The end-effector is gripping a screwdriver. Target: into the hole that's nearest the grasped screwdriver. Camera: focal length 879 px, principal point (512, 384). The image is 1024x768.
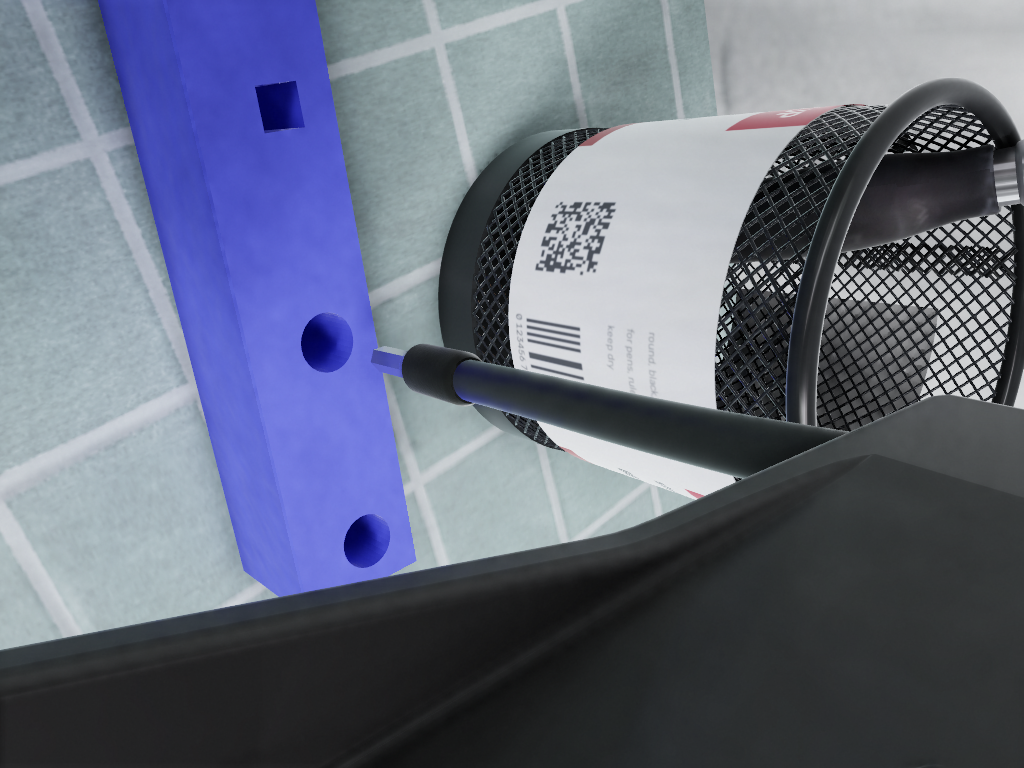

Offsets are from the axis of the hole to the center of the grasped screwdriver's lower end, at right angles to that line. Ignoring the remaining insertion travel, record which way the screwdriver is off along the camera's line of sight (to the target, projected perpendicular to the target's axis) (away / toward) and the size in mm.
Away, 5.1 mm
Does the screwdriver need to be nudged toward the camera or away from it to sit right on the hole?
Toward it
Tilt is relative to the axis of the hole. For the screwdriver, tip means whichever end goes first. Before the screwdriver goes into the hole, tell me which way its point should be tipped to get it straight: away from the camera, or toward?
Toward
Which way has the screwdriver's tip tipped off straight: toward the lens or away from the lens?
Away from the lens, by 10°.
